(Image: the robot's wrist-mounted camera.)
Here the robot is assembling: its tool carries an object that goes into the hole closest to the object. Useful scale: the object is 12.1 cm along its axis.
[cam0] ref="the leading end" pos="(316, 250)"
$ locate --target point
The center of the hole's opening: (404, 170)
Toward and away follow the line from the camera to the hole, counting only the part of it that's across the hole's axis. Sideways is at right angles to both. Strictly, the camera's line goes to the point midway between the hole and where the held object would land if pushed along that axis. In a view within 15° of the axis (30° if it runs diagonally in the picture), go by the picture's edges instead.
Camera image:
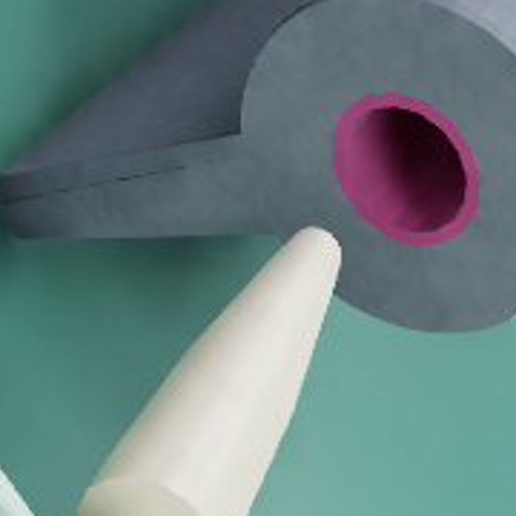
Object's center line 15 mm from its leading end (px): (220, 415)
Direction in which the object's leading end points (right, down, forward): [0.32, -0.59, 0.74]
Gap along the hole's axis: 9 mm
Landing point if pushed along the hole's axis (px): (397, 167)

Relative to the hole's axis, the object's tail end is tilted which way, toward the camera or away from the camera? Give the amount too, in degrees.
6 degrees toward

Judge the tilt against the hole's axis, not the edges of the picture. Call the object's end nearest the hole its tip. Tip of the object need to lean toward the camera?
Yes

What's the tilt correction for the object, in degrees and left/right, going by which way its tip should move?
8° right

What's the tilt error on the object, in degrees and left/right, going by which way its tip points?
8° left
